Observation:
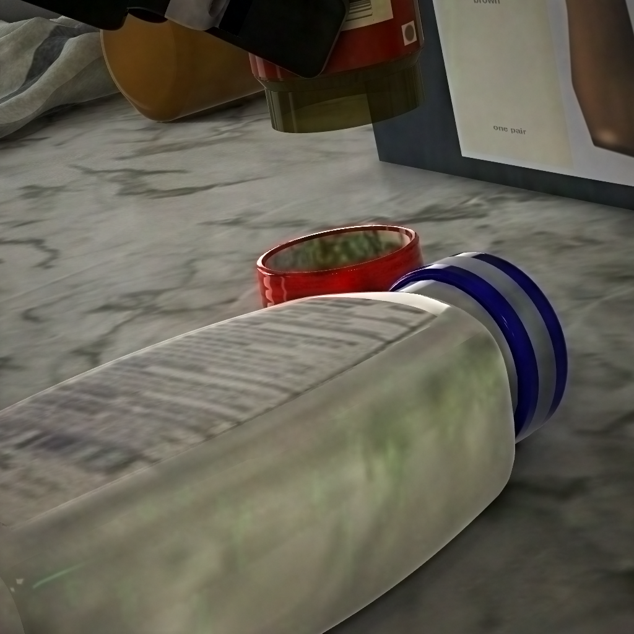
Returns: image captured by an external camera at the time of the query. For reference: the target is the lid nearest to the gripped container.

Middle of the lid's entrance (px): [336, 248]
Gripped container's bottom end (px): [348, 112]
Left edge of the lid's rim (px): [261, 261]
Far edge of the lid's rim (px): [334, 230]
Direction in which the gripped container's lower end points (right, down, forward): [0.18, 0.94, 0.30]
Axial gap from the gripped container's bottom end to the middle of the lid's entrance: 35.4 mm
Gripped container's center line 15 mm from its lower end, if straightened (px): [338, 54]
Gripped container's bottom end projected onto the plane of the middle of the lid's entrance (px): [370, 243]
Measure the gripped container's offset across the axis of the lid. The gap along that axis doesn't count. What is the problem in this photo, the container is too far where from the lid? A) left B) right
B
